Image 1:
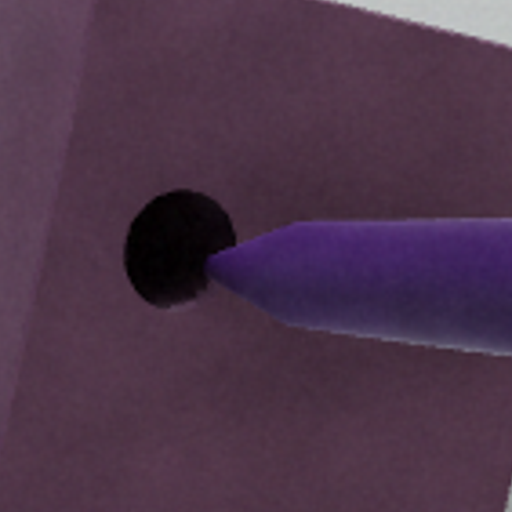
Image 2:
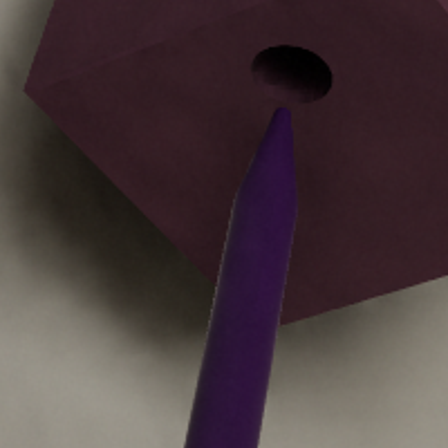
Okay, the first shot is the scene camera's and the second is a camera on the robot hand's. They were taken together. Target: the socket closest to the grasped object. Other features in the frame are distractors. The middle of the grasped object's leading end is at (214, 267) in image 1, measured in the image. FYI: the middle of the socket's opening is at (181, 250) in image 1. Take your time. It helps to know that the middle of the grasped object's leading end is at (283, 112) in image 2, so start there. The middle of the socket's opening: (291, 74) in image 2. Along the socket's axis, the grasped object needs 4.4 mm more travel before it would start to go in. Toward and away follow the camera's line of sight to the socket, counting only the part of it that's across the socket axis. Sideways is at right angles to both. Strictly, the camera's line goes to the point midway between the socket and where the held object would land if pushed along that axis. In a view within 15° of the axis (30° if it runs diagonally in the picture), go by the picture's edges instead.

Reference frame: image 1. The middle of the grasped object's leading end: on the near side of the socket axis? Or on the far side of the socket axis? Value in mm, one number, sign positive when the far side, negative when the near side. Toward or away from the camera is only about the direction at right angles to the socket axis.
0.5
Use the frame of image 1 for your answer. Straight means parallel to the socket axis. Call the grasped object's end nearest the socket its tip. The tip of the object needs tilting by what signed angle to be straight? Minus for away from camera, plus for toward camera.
+4.1°
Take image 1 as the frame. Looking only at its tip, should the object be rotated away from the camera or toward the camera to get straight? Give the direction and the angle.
Toward the camera, 4.1°
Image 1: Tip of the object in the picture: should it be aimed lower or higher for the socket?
higher
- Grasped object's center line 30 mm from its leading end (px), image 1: (471, 284)
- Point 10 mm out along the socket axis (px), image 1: (248, 271)
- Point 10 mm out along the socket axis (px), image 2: (274, 150)
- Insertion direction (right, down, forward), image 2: [0.16, -0.63, 0.76]
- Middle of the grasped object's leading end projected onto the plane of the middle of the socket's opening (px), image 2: (290, 79)
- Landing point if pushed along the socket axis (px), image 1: (186, 258)
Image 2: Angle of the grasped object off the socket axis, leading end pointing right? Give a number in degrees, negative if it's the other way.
-1.5
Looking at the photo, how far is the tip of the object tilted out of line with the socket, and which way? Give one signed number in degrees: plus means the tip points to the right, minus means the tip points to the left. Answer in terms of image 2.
-1.5°
